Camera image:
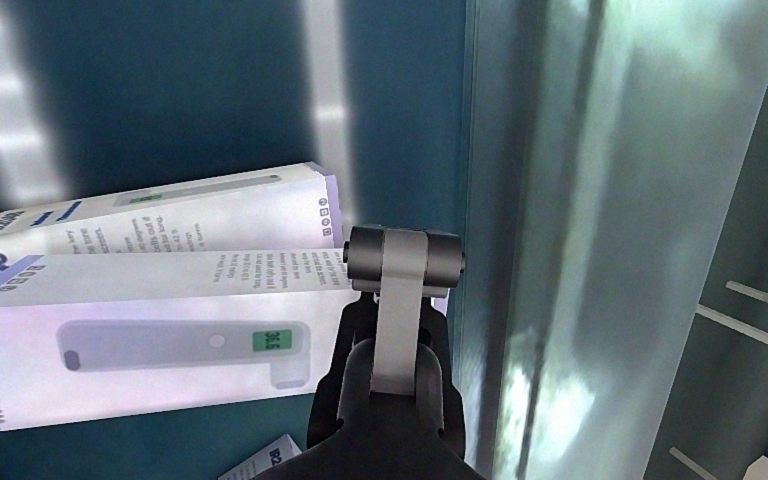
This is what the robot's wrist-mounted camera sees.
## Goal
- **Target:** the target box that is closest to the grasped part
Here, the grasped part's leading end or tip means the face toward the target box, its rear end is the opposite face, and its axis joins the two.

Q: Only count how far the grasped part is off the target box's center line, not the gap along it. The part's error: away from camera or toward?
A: Away from the camera.
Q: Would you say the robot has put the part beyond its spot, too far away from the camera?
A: Yes
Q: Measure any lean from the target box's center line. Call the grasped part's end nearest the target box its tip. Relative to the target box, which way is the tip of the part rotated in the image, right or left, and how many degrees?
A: Right, 10 degrees
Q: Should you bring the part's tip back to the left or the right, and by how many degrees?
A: The left, 10°
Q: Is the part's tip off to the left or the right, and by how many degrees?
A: The right, 10°
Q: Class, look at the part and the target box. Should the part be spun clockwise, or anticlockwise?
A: anticlockwise
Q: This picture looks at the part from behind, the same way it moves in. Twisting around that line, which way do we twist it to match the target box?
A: Counterclockwise.
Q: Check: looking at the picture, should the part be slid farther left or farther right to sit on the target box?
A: Farther left
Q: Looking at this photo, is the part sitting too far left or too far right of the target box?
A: It's sitting too far right.
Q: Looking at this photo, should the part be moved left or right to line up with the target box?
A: It should be moved left.
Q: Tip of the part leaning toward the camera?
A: No
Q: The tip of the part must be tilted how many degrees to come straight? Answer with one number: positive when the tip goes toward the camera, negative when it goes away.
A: +2°
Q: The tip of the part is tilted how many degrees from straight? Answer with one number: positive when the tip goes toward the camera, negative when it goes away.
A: -2°
